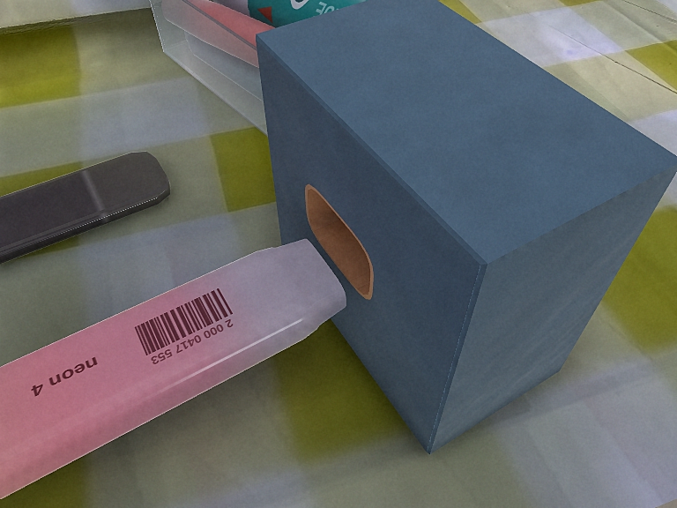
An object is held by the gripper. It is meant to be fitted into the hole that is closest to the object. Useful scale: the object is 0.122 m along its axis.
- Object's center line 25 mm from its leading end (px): (235, 315)
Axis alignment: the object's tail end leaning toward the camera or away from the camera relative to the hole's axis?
Away
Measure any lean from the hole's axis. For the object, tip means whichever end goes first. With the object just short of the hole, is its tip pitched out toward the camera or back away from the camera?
Out toward the camera
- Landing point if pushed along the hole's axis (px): (348, 261)
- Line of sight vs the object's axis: 75 deg
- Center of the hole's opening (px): (337, 241)
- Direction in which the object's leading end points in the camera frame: [0.86, -0.41, 0.30]
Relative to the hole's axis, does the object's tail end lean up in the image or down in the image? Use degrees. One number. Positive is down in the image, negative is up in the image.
1
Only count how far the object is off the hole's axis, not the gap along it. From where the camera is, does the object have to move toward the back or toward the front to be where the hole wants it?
back
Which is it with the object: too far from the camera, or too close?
Too close to the camera, 1.2 mm.
